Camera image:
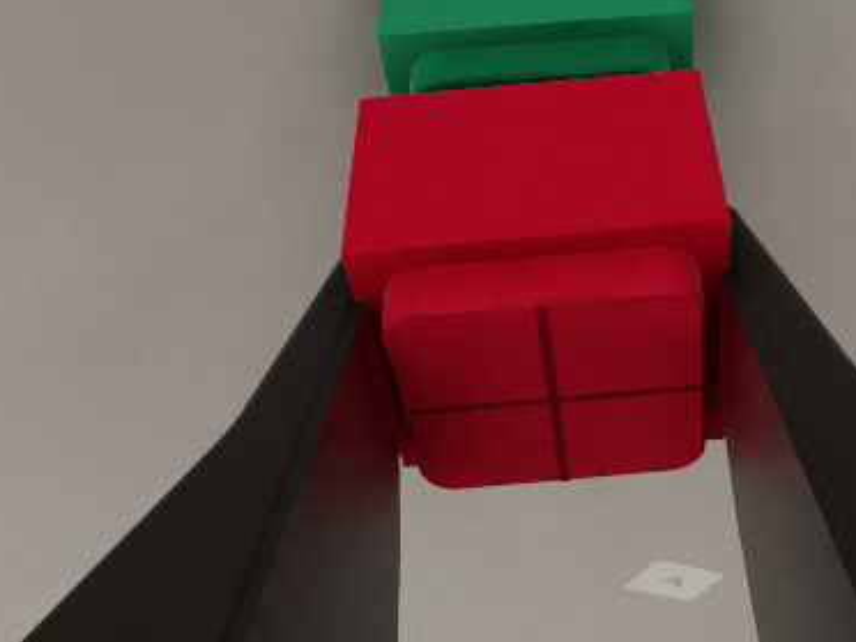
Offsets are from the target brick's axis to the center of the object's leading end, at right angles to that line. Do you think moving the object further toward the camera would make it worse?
Yes

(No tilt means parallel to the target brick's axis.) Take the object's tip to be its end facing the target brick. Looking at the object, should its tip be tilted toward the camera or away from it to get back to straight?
toward
